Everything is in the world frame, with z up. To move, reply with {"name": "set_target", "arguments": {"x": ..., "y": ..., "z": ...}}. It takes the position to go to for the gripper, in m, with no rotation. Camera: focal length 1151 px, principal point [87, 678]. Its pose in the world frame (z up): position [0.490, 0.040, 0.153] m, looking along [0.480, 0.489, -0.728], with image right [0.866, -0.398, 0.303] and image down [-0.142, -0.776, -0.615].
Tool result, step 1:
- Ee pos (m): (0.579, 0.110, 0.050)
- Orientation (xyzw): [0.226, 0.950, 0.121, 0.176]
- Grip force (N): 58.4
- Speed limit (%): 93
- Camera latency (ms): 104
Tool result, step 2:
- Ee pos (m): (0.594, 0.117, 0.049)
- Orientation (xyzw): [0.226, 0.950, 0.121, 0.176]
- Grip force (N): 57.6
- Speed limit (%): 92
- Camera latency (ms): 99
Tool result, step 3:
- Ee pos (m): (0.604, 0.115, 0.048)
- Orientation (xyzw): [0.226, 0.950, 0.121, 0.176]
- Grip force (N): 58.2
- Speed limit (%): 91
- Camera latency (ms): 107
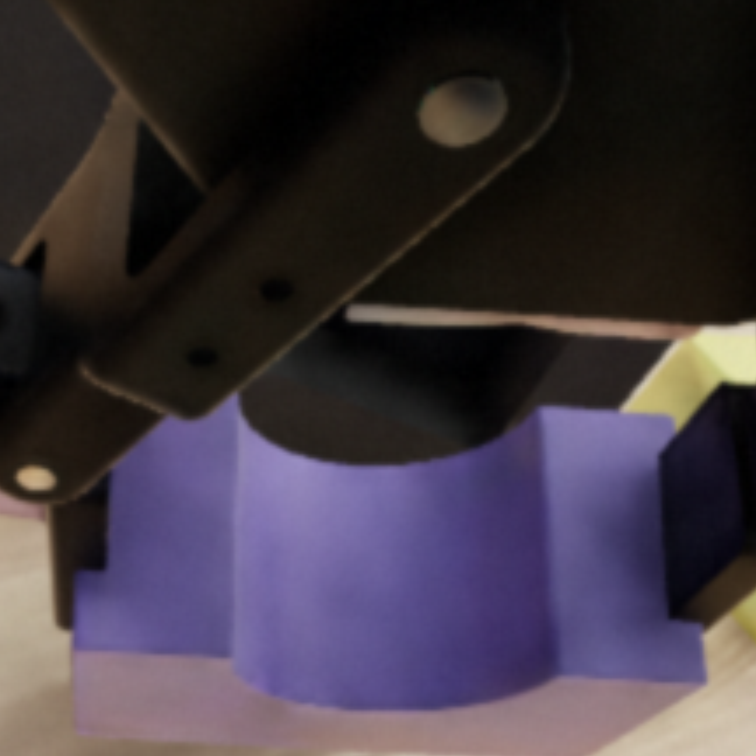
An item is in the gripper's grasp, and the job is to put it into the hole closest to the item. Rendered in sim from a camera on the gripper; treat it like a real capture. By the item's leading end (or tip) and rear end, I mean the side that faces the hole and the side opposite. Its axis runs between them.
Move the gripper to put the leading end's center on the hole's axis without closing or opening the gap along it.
{"name": "set_target", "arguments": {"x": 0.603, "y": 0.116, "z": 0.051}}
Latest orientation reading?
[0.226, 0.950, 0.121, 0.176]
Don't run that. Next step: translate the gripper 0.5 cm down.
{"name": "set_target", "arguments": {"x": 0.604, "y": 0.115, "z": 0.043}}
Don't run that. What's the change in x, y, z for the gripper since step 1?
(0.025, 0.005, -0.002)
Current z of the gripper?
0.048 m
